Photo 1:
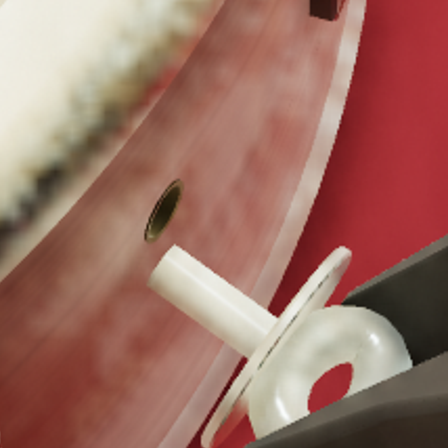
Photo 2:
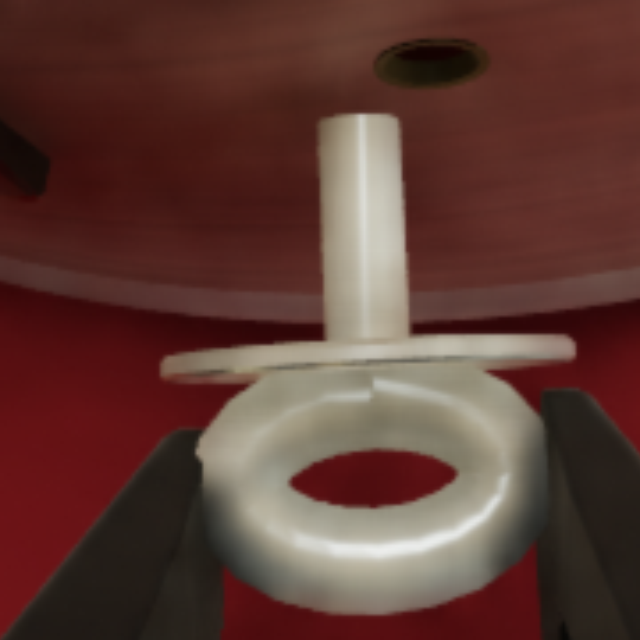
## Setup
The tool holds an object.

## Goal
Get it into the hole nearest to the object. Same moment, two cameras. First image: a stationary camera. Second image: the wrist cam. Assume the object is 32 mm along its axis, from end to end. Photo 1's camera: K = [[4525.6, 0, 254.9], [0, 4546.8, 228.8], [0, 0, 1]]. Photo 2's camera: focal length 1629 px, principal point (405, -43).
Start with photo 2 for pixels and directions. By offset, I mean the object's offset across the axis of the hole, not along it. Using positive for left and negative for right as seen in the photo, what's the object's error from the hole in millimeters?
+5.3 mm
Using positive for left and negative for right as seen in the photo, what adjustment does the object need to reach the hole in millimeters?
-5.3 mm
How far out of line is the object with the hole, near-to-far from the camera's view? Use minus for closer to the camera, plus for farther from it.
+2.2 mm
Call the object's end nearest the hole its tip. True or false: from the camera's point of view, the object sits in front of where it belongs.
False
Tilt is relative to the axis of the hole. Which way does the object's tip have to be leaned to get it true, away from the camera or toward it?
Away
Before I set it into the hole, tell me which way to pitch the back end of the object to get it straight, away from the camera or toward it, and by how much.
Toward the camera by 12°
